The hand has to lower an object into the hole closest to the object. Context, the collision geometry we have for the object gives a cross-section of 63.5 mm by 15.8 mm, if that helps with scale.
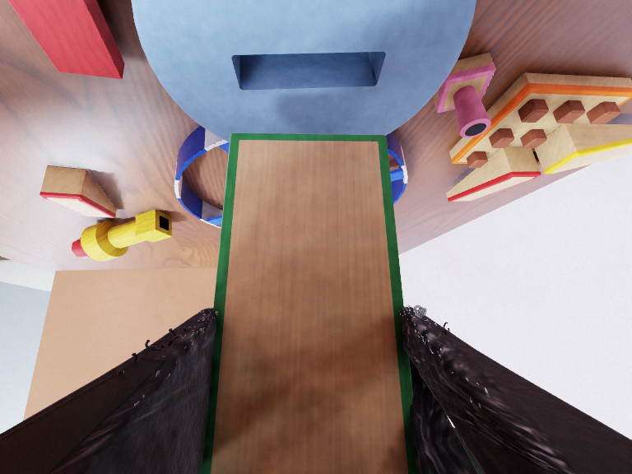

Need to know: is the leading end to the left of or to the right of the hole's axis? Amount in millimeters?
left, 3 mm

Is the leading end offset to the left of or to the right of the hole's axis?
left

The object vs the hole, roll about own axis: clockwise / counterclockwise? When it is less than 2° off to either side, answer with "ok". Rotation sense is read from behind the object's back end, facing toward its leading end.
ok

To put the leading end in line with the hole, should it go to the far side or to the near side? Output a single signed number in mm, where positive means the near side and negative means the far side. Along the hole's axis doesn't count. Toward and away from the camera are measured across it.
+6

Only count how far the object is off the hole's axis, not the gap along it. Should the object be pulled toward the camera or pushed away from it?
pulled

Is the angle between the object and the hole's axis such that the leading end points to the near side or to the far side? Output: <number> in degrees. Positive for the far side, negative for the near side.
-1

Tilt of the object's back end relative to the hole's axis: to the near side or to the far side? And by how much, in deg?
far side, 1°

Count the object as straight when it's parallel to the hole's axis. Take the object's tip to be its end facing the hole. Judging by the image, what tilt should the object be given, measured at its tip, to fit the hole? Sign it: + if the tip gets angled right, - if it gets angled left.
-4°

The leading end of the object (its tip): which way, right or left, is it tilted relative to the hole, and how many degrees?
Right, 4°

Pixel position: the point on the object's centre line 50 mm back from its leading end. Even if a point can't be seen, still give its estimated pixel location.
(309, 257)

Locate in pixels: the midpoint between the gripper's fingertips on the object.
(309, 322)

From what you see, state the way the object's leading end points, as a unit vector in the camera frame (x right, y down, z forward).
[-0.01, -0.95, 0.30]

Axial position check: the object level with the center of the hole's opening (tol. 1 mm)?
no

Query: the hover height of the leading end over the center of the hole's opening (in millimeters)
33 mm

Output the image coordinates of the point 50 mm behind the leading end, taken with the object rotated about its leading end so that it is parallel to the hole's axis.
(318, 256)

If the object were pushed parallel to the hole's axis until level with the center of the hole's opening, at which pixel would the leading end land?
(303, 84)

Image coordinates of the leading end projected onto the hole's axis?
(315, 133)
